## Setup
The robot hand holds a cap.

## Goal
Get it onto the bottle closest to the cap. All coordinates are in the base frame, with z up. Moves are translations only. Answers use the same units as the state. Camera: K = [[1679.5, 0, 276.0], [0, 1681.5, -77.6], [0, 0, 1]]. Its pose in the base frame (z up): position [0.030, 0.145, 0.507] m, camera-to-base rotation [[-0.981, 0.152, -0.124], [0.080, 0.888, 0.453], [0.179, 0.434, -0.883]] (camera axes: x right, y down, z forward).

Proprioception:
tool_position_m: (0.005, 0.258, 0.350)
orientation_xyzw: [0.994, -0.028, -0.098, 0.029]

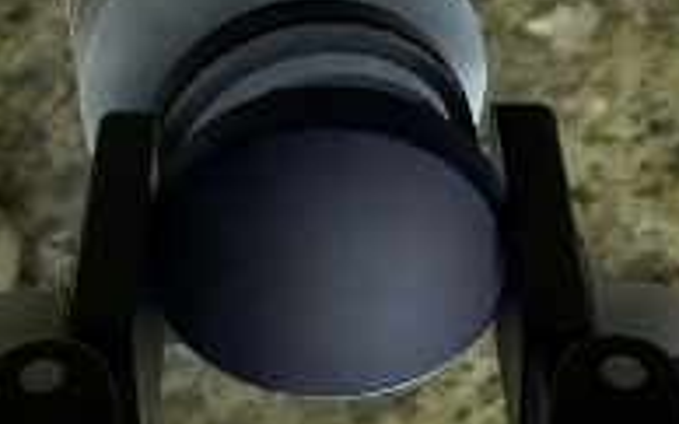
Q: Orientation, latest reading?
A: [0.994, -0.028, -0.098, 0.029]
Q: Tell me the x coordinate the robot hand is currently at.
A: 0.005 m
